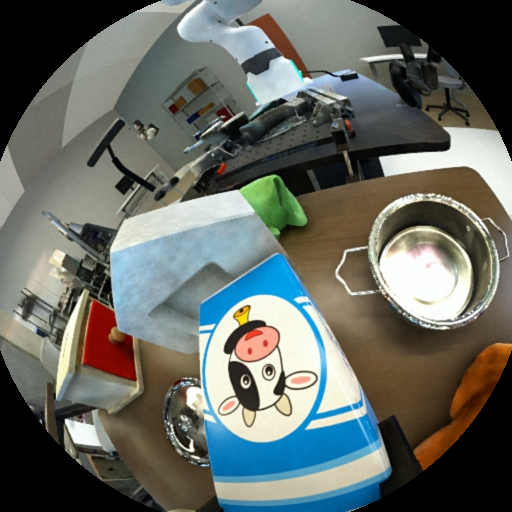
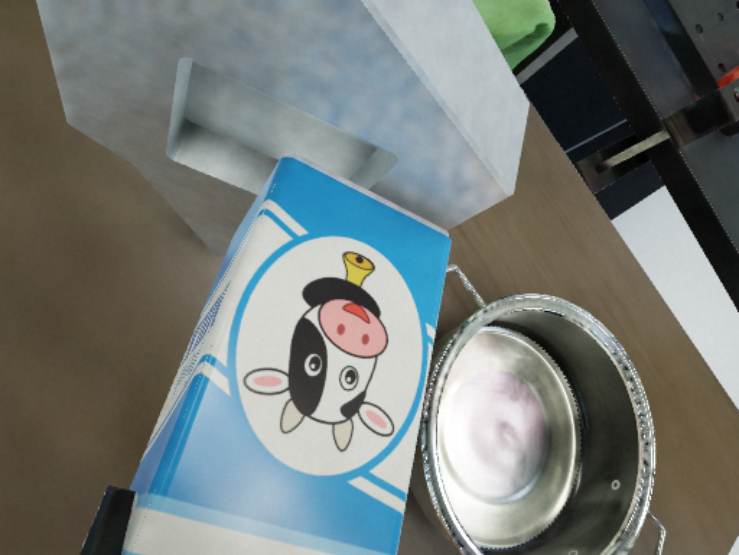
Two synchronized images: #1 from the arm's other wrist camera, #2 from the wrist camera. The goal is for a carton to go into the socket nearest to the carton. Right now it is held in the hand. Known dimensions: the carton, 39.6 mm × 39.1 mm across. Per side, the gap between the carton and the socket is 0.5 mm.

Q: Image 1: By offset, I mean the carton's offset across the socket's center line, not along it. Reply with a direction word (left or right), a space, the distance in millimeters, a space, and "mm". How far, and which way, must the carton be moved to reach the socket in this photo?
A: left 23.1 mm

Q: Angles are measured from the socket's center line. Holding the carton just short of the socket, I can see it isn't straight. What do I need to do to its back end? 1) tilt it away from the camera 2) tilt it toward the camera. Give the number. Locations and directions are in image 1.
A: 1

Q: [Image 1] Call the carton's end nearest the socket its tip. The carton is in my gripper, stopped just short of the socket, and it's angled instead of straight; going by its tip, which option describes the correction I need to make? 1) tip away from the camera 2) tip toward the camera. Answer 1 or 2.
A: 2

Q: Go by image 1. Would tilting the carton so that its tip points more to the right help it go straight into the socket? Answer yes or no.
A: no
